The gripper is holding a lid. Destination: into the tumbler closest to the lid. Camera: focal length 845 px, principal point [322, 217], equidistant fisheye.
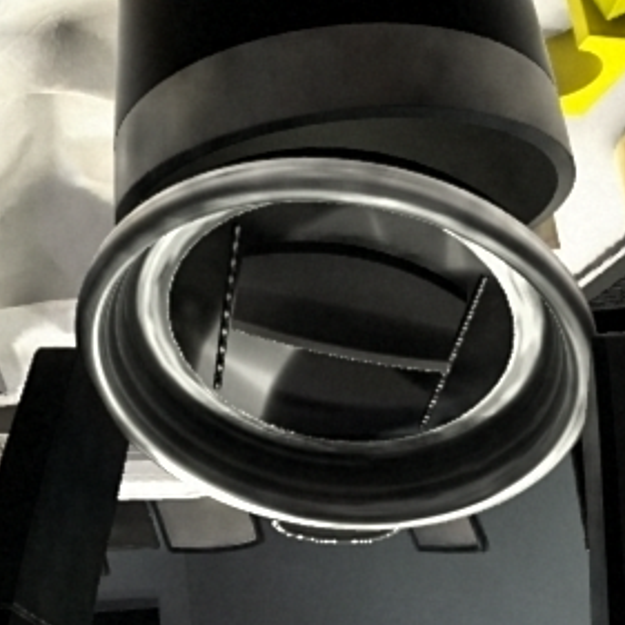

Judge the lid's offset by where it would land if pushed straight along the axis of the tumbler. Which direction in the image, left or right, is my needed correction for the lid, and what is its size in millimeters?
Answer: Right, 3.0 mm
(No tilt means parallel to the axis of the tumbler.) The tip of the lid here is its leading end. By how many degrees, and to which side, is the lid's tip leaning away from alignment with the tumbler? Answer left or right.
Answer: 10.4 degrees, right
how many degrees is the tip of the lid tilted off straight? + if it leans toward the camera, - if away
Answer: -30.7°
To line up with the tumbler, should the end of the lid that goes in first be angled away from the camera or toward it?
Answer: toward
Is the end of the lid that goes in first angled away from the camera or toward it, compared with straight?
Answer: away
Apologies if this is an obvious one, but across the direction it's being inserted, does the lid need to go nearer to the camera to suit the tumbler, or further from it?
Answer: further
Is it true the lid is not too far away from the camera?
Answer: Yes
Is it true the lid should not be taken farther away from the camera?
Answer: No
